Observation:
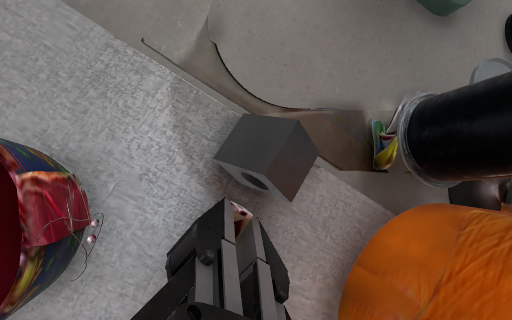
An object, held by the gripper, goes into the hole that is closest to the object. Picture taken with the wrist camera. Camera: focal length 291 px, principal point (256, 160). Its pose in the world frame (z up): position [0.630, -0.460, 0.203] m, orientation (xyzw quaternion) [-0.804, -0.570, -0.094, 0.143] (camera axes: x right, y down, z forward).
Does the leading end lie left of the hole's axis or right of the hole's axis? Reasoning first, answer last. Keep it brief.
Leading end at (241, 207), hole at (254, 181)
Gap along the axis ≈ 17.4 mm
Pushed straight in, it lands at (255, 183)
Its miss has a component of 2.8 px right
Scale that way ≈ 1.6 px/mm
Offset = 2.8 / 1.6 = 1.7 mm
Answer: right

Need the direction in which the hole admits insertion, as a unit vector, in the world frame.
[-0.60, 0.80, 0.00]

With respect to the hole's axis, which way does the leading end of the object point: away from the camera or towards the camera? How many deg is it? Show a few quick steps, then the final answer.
If it were straight, the object would be seen about 83° from end-on
It's seen about 95° from end-on
Its back end leans 95 - 83 = 12° away from the camera, so its leading end points towards the camera
Answer: 12° towards

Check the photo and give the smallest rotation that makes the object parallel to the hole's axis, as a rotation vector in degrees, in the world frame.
[-9, -7, -3]

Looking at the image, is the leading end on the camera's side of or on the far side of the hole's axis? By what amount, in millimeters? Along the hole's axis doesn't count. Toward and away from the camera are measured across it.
Hard to tell from this view: probably between 2.0 mm to the camera's side and 10.0 mm to the far side. A closer look or another angle would help.

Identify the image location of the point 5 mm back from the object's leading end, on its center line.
(236, 214)

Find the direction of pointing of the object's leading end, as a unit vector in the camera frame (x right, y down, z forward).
[0.53, -0.85, 0.08]

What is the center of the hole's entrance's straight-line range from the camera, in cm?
18.1 cm

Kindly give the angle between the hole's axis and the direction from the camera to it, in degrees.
78

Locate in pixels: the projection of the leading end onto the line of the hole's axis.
(239, 205)
